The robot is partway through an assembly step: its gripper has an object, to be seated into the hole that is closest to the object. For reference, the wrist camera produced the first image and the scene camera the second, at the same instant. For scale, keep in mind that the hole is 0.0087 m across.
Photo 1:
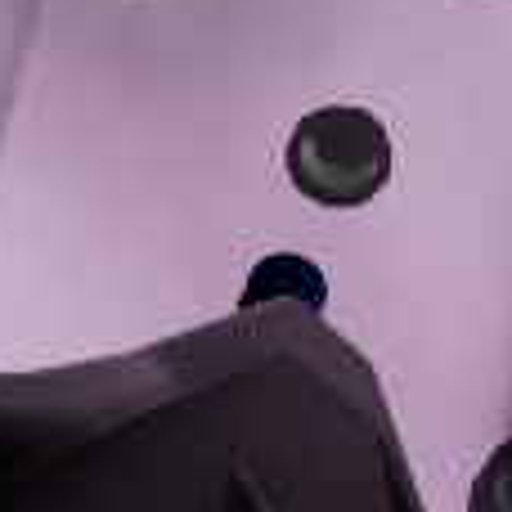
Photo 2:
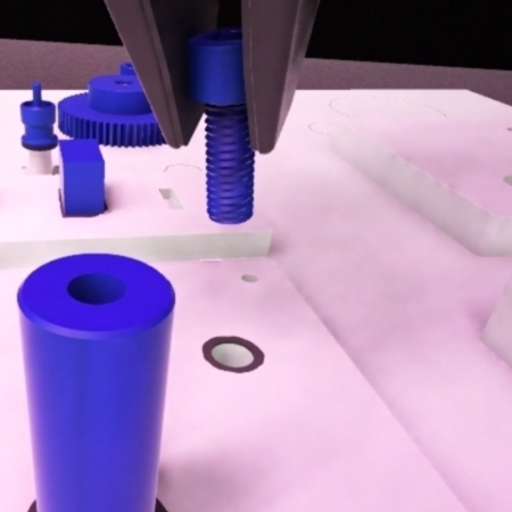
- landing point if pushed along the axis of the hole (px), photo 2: (208, 353)
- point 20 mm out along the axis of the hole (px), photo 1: (319, 210)
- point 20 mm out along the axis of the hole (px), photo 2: (248, 267)
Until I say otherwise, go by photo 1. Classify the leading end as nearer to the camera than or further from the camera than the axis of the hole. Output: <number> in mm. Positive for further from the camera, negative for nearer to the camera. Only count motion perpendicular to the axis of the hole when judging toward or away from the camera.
5
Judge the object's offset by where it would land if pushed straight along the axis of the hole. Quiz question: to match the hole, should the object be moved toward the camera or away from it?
Toward it
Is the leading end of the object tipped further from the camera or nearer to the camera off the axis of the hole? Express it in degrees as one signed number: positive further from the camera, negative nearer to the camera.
-8
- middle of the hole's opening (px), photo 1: (339, 157)
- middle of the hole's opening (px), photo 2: (232, 353)
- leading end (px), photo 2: (229, 213)
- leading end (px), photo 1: (287, 287)
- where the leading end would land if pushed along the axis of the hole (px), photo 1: (322, 193)
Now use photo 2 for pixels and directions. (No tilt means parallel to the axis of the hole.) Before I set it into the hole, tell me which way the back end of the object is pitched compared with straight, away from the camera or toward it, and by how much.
Toward the camera by 4°
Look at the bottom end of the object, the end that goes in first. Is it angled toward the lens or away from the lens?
away
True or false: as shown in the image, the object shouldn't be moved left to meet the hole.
True
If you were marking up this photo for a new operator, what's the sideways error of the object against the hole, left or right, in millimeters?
Left, 5 mm
